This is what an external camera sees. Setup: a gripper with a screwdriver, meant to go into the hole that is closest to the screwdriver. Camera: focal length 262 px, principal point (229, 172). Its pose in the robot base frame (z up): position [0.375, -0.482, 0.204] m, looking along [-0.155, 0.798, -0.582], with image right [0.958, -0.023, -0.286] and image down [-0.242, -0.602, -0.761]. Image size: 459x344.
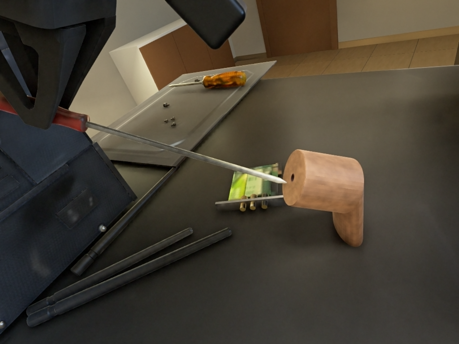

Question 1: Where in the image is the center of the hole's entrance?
(292, 177)
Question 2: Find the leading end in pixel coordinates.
(286, 182)
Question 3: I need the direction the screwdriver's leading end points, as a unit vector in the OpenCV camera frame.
[0.95, 0.28, 0.11]
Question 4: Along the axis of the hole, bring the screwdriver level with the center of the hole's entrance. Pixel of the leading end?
(293, 183)
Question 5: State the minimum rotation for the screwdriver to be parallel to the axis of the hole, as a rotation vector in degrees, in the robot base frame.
[3, -6, 5]
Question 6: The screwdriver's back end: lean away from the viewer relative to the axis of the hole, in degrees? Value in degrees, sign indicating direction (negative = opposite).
1
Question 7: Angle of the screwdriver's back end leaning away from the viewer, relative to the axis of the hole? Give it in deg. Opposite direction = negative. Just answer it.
1
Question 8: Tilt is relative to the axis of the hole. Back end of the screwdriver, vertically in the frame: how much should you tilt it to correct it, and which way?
8°, down
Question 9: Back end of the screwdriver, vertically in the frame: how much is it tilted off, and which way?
8°, up
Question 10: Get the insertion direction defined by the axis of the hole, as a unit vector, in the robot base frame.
[0.88, 0.00, -0.47]
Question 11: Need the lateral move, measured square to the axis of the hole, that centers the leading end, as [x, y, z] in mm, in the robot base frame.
[0.6, 5.9, 1.0]
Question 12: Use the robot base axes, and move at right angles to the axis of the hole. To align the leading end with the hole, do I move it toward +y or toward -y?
+y
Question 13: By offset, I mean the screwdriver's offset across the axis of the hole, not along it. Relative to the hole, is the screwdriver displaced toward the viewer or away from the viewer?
Toward the viewer
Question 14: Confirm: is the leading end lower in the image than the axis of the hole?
Yes
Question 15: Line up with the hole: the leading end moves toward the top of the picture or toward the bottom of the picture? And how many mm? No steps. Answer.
Up, 4 mm
